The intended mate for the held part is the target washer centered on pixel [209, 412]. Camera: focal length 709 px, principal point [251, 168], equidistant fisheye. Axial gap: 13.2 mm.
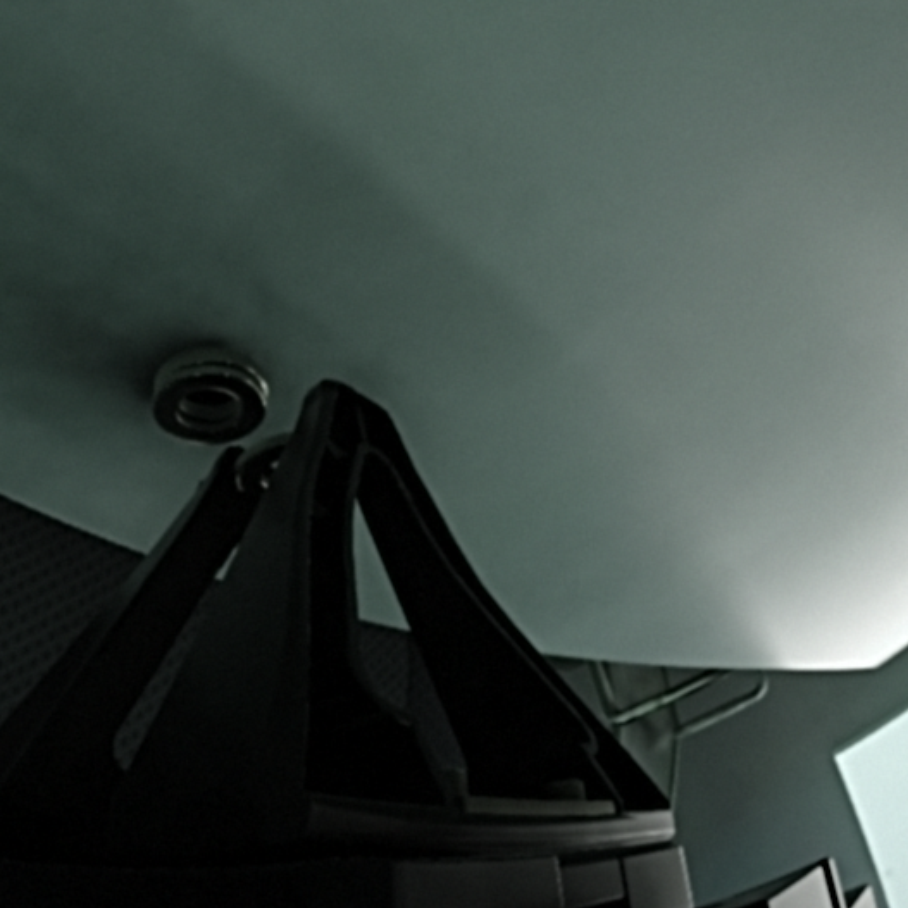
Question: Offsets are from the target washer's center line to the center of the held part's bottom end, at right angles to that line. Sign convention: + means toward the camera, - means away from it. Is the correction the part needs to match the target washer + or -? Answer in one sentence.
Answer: The correction is -.
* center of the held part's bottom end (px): [296, 464]
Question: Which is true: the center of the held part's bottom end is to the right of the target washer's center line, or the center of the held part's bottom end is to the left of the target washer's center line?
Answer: right
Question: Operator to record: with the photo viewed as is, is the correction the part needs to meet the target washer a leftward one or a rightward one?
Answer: Leftward
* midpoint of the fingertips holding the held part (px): [301, 435]
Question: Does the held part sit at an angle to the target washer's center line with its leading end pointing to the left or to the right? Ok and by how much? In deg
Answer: left, 2 degrees
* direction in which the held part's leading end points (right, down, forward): [-0.09, -0.56, 0.82]
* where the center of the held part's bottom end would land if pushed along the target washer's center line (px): [287, 402]
